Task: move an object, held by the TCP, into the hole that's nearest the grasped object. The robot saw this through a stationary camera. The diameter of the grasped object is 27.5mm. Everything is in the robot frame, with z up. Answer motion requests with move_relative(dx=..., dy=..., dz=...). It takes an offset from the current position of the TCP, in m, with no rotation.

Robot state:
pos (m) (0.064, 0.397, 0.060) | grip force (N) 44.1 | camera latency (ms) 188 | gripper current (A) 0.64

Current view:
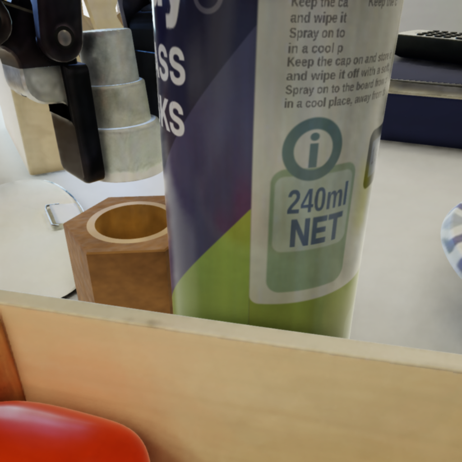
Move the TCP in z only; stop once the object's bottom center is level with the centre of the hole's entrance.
move_relative(dx=0.000, dy=0.000, dz=-0.021)

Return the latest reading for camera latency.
188 ms
